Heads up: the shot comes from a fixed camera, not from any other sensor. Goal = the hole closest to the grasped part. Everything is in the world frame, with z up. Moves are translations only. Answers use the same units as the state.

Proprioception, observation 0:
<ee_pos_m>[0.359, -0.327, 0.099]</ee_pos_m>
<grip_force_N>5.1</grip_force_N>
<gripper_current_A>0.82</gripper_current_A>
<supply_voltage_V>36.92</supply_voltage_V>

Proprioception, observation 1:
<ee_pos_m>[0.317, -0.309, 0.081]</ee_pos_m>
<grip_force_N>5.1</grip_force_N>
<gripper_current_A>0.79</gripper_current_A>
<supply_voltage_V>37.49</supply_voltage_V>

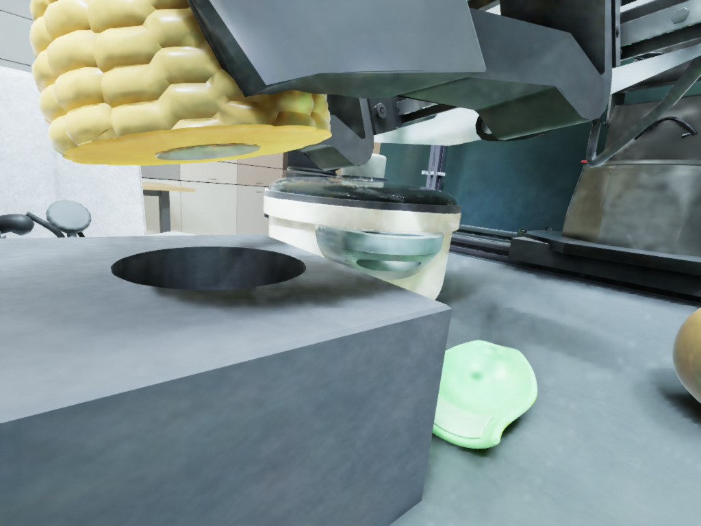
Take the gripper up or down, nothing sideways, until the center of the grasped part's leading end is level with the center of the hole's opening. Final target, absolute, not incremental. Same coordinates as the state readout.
[0.317, -0.309, 0.057]

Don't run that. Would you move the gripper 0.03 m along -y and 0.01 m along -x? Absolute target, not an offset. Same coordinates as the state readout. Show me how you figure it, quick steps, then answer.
Now at [0.317, -0.309, 0.081]
Move by [-0.010, -0.030, 0.000]
x: 0.317 - 0.010 = 0.307
y: -0.309 - 0.030 = -0.339
z: 0.081 + 0.000 = 0.081
Answer: [0.307, -0.339, 0.081]
